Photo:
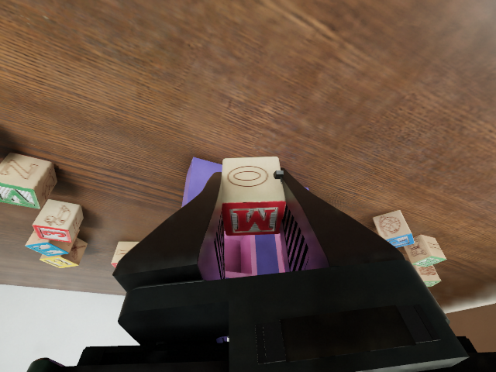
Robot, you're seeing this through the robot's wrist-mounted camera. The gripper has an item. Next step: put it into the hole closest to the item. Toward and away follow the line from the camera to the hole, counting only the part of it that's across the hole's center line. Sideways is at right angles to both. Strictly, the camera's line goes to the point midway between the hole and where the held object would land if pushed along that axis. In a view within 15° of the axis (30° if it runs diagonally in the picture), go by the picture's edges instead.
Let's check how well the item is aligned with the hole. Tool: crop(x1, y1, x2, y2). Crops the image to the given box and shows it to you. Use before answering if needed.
crop(180, 150, 320, 290)
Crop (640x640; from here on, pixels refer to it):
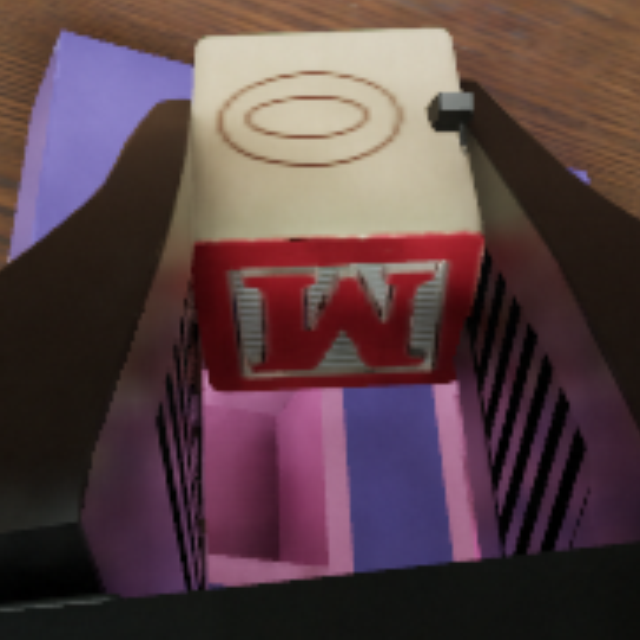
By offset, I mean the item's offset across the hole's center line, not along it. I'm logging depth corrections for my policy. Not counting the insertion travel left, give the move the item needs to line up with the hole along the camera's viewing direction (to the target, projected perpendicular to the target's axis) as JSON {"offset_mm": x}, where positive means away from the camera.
{"offset_mm": -5}
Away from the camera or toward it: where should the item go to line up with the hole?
Toward it
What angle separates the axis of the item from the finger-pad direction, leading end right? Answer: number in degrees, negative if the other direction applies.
0
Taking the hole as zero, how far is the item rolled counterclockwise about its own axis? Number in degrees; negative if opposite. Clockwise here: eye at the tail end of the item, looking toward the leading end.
-1
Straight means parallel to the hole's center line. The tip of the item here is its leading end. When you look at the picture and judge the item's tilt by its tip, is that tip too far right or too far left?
The tip is too far right.
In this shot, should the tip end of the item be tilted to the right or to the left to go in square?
It should be tilted to the left.
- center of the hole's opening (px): (226, 447)
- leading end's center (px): (330, 284)
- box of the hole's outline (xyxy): [113, 334, 329, 567]
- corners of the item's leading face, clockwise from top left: (216, 197), (435, 188), (461, 384), (210, 394)
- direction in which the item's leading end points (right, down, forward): [0.02, 0.65, 0.76]
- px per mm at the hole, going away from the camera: 6.0
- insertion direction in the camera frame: [-0.41, 0.58, 0.70]
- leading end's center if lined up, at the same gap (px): (332, 325)
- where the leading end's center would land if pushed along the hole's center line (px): (226, 410)
